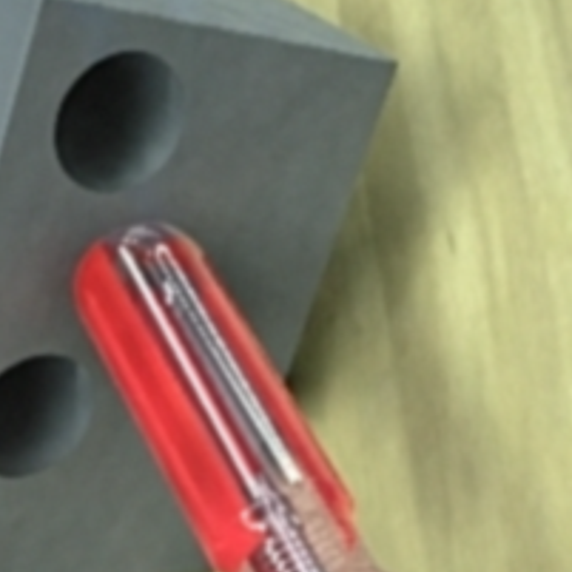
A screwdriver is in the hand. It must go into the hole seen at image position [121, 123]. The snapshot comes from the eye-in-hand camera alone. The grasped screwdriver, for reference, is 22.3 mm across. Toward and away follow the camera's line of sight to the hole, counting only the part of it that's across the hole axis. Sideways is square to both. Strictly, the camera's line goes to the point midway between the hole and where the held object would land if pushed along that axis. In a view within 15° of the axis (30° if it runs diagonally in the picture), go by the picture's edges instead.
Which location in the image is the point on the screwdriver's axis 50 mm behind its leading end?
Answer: [252, 478]
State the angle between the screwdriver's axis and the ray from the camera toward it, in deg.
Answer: 47 degrees
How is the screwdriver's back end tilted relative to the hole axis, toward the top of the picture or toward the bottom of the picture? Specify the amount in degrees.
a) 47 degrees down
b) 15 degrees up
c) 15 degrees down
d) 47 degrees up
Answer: c
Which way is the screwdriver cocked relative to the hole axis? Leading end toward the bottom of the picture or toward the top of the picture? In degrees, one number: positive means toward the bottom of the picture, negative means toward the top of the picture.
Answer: -15
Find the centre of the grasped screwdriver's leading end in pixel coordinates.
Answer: [128, 260]
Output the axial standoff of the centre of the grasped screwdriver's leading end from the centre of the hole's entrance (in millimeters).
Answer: 2 mm
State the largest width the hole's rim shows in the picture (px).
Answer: 151 px
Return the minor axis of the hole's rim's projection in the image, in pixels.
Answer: 120 px
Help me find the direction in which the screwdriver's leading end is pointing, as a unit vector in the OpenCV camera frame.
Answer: [-0.43, -0.69, 0.59]
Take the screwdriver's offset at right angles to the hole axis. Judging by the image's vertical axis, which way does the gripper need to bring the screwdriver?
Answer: Up
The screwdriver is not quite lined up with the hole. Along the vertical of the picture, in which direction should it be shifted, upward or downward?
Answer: Upward
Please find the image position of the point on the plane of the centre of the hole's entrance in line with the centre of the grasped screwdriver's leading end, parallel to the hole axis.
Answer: [122, 255]
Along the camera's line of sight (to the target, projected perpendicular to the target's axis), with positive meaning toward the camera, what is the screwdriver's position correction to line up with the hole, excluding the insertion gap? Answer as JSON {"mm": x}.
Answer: {"mm": 17}
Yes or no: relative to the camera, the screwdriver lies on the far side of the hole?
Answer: Yes
